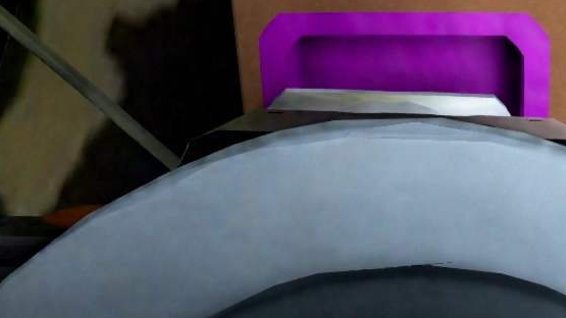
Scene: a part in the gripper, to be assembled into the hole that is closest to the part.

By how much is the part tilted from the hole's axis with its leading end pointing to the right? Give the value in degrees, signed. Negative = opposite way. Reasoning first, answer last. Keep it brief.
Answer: Leading end at (388, 190)
10 mm back along its center line: (387, 213)
If it were straight, that would be at (383, 213)
The difference has a component of 3.4 px to the right
At about 4.83 px/mm, that's 3.4 / 4.83 = 0.7 mm
Its rear end leans asin(0.7 / 10) = 4° that way, so its leading end points to the left
So: -4

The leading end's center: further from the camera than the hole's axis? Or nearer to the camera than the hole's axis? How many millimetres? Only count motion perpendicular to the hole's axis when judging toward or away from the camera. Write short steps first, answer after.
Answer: Leading end at (388, 190), hole at (406, 137)
Gap along the axis ≈ 9.9 mm
Pushed straight in, it lands at (392, 169)
Its miss has a component of 33.6 px further from the camera
Scale that way ≈ 3.94 px/mm
Offset = 33.6 / 3.94 = 8.5 mm
So: Further, 8.5 mm

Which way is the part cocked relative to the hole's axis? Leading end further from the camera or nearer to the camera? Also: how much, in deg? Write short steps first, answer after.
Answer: If it were straight, the part would be seen about 30° from end-on
It's seen about 28° from end-on
Its rear end leans 30 - 28 = 2° nearer to the camera, so its leading end points further from the camera
So: Further, 2°

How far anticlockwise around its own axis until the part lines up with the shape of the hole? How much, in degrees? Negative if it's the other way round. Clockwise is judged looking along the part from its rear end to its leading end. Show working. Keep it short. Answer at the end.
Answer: Across its leading end, its midline runs from (268, 187) to (505, 192)
Matched to the hole, that would run from (268, 194) to (505, 186)
So it's rolled about 4° clockwise
So: 4
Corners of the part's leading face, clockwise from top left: (265, 84), (513, 92), (497, 285), (271, 282)
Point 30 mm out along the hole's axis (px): (394, 204)
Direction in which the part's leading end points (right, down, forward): [-0.07, -0.36, 0.93]
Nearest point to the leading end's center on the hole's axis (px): (403, 157)
